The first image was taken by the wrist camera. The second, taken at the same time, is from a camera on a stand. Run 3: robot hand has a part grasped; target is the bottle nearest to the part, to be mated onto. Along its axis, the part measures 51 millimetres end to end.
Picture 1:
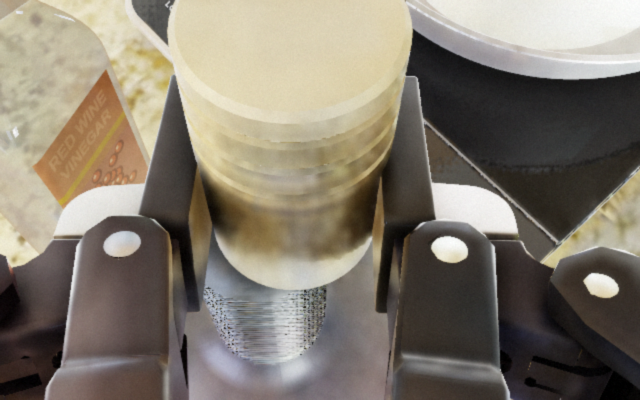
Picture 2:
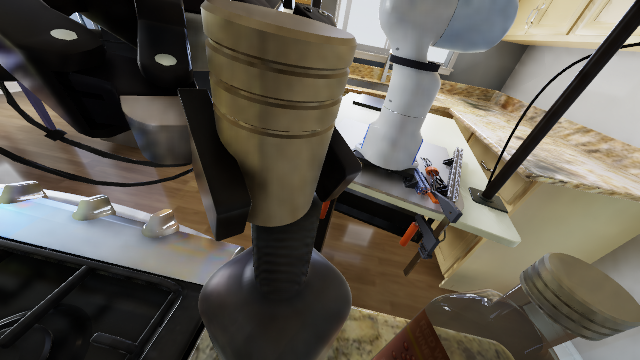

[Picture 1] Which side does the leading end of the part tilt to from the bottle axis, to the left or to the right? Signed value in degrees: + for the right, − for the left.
-1
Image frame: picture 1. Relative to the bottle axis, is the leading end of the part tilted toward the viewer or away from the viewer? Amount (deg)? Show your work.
If it were straight, the part would be seen about 23° from end-on
It's seen about 29° from end-on
Its top leans 29 - 23 = 6° away from the viewer, so its leading end points toward the viewer
Answer: toward, 6 degrees
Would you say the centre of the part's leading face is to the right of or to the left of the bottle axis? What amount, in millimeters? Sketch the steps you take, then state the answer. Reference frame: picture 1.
Leading end at [294, 215], bottle at [256, 227]
Gap along the axis ≈ 4.1 mm
Pushed straight on, it lands at [294, 224]
Its miss has a component of 38.0 px to the right
Scale that way ≈ 5.27 px/mm
Offset = 38.0 / 5.27 = 7.2 mm
Answer: right, 7.2 mm
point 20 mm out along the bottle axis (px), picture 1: [249, 181]
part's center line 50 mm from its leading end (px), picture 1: [290, 25]
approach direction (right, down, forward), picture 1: [-0.02, 0.41, 0.91]
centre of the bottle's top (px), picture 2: [287, 194]
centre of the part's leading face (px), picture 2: [271, 192]
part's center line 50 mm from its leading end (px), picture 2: [285, 24]
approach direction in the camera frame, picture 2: [-0.15, 0.80, 0.58]
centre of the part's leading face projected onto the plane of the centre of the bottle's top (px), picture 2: [271, 200]
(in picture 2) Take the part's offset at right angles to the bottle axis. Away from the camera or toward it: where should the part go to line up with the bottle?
Away from it
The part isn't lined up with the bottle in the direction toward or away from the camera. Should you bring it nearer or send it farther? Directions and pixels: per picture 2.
Farther
